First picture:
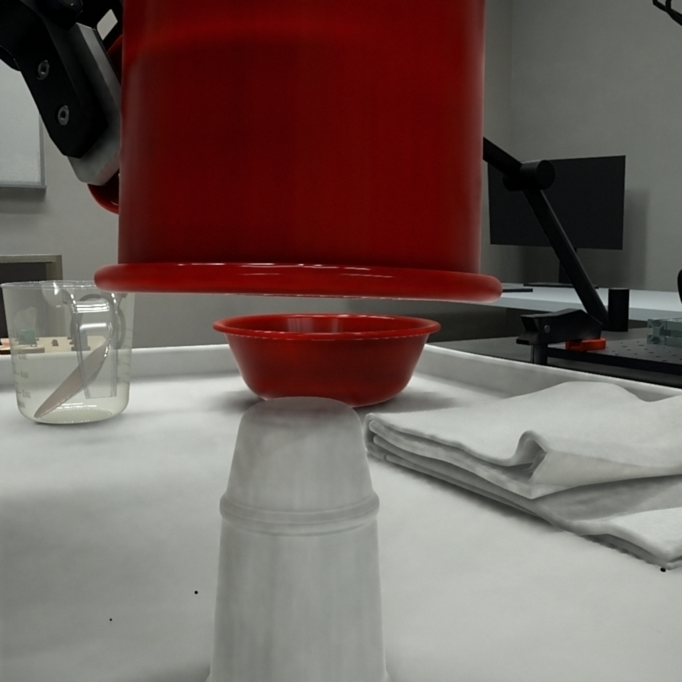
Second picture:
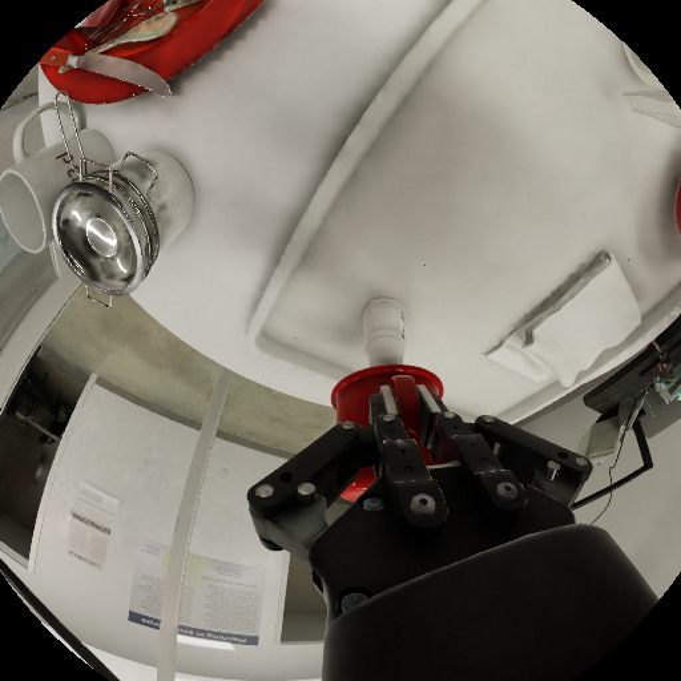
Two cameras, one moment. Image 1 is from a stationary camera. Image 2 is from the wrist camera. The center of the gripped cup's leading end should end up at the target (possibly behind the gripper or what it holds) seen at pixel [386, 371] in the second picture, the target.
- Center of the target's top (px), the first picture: (300, 403)
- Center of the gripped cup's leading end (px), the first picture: (300, 298)
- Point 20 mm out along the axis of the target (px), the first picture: (299, 317)
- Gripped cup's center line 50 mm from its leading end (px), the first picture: (305, 78)
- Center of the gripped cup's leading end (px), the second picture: (387, 395)
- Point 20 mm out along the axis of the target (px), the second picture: (387, 391)
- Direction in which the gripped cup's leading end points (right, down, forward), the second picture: [0.01, -0.75, 0.66]
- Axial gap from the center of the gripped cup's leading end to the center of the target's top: 25 mm
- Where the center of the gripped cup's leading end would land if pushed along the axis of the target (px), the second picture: (386, 371)
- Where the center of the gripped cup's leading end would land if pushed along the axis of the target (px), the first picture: (300, 402)
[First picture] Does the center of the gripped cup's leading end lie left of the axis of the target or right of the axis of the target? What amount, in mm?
0 mm
